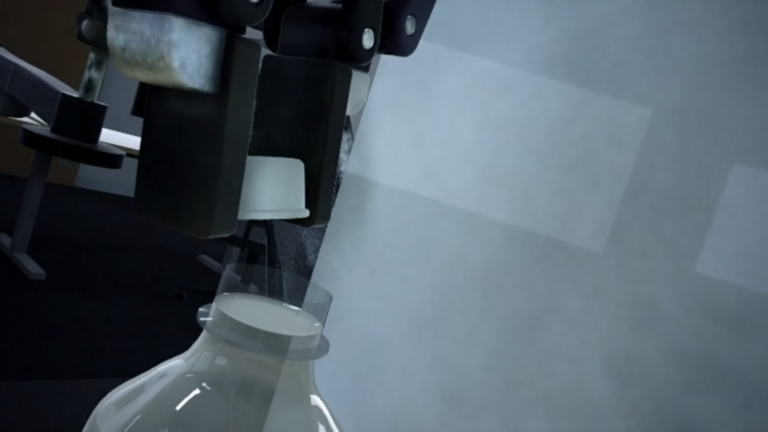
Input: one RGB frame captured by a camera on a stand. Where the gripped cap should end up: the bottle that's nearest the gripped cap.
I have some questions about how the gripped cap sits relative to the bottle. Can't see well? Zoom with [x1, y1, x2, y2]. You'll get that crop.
[20, 50, 370, 400]
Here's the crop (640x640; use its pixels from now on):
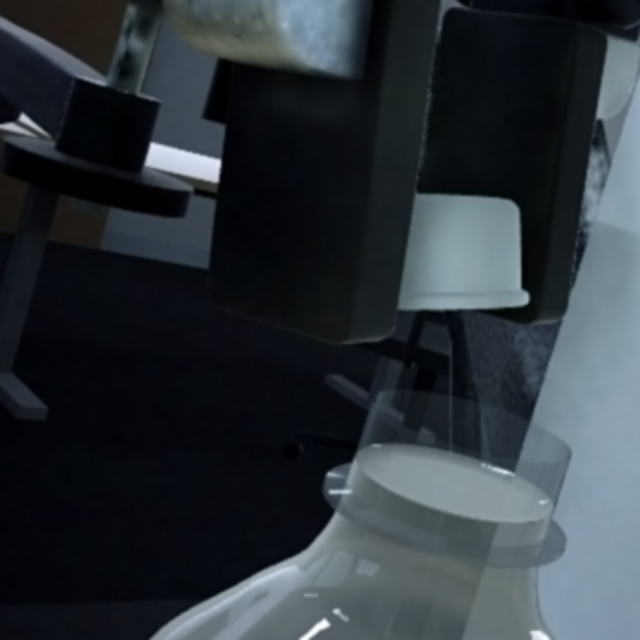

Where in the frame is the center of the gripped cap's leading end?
x=405, y=303

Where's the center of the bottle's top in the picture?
x=456, y=480

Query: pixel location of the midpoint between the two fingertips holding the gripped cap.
x=396, y=313

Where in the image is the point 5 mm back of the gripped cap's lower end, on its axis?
x=405, y=260

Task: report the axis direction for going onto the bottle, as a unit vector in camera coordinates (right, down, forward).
[-0.31, 0.95, 0.08]

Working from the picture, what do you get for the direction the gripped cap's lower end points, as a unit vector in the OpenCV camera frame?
[-0.01, 1.00, 0.05]

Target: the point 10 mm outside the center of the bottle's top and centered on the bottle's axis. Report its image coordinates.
x=479, y=404

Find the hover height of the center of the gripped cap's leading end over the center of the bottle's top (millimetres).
20.0 mm

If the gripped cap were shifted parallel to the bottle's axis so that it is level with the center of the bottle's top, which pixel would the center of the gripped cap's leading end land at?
x=357, y=462

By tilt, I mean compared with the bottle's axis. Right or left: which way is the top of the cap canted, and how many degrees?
Left, 16 degrees

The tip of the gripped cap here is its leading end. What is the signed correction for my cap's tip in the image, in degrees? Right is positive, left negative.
-16°

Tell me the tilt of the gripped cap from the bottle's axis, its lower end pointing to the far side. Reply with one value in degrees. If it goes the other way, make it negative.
-5

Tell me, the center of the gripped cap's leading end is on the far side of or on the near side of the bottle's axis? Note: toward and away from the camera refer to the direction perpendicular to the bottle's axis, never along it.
Near side

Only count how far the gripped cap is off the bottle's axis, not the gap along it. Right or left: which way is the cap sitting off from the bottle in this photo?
left

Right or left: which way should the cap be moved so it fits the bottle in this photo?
right
